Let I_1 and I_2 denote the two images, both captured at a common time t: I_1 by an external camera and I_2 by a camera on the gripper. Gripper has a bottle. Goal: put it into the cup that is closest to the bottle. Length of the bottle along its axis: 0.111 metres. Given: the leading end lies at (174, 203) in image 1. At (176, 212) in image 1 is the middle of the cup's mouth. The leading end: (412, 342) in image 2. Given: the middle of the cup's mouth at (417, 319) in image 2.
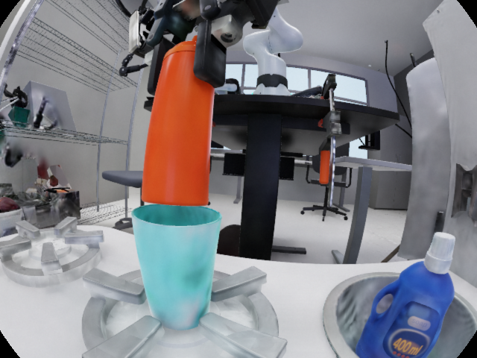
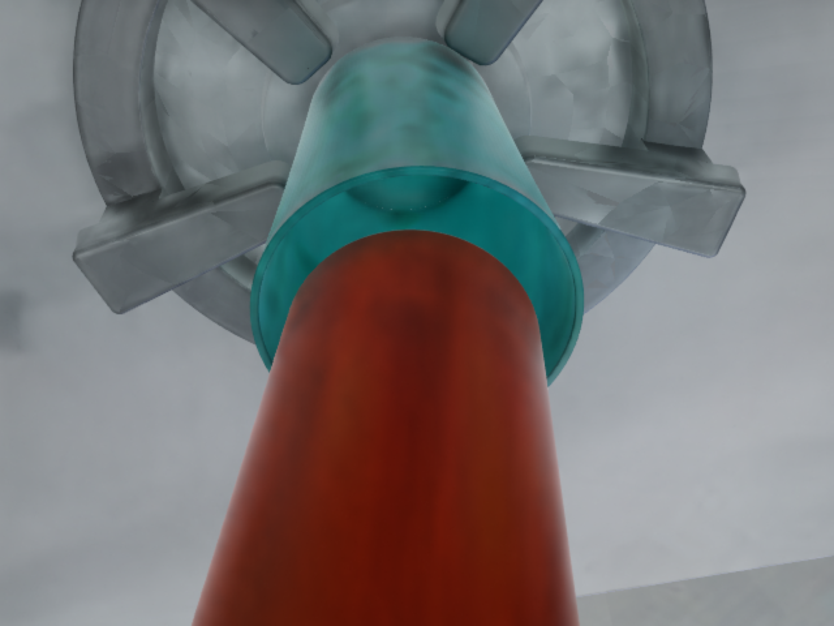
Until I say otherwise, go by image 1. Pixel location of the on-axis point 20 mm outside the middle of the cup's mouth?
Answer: (177, 175)
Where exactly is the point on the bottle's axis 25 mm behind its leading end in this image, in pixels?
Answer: (178, 156)
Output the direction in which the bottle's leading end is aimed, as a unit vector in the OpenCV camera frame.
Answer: [-0.05, 0.99, -0.10]
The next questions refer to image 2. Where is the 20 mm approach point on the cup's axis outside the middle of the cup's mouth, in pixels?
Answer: (424, 410)
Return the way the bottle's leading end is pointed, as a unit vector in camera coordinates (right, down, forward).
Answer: [0.04, -0.46, 0.89]
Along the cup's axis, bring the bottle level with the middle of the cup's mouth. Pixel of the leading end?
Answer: (411, 323)
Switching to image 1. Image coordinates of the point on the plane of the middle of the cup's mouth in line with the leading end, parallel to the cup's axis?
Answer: (174, 212)
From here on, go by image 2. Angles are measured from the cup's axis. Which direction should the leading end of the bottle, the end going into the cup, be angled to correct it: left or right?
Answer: left
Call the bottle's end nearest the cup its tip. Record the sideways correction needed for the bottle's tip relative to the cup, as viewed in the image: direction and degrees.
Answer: Left, 4.1°
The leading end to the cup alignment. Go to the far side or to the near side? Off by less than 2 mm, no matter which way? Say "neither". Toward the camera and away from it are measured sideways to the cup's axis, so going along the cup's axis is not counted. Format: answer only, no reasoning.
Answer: neither
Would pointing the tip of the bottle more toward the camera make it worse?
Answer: No
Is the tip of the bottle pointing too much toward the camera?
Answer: No
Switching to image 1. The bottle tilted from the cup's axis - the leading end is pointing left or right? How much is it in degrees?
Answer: 1.4 degrees left
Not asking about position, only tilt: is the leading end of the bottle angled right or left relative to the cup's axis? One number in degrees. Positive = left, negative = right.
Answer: 1.4
